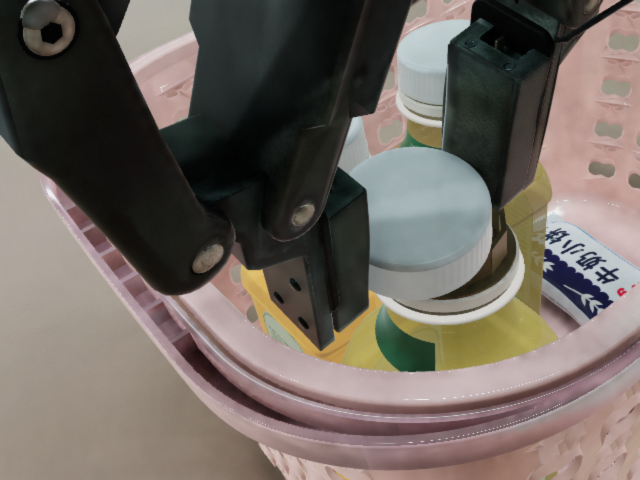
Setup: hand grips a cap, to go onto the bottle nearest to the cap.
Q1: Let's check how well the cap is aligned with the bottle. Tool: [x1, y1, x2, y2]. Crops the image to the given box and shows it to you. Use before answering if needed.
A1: [170, 0, 520, 350]
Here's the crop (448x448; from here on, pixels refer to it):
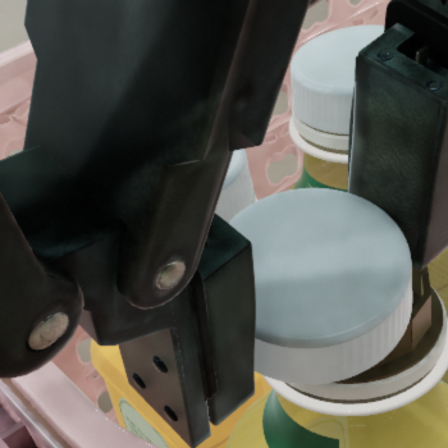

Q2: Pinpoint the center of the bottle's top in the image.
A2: (348, 285)

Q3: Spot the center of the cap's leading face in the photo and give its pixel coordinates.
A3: (310, 300)

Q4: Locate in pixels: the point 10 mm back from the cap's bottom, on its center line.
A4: (308, 268)

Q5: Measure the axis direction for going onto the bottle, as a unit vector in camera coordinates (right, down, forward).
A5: [0.16, 0.74, 0.65]

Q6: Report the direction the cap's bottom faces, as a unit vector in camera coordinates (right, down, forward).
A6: [0.14, 0.59, 0.80]

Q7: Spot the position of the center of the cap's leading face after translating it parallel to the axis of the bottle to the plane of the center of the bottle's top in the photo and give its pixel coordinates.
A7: (312, 316)

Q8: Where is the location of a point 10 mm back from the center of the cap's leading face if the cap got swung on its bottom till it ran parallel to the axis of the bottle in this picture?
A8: (306, 261)

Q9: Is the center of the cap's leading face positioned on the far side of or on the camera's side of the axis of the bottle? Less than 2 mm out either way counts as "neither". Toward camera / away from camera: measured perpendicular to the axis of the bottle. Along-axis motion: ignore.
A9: Camera's side

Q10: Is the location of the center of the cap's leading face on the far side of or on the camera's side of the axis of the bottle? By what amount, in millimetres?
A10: Camera's side, 8 mm

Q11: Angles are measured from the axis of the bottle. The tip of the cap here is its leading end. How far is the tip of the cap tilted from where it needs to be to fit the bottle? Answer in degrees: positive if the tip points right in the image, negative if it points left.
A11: -2°

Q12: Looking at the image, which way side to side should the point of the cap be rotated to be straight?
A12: Right

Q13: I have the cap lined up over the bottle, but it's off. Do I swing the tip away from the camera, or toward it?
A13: Toward the camera.

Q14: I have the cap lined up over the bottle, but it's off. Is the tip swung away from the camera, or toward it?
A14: Away from the camera.
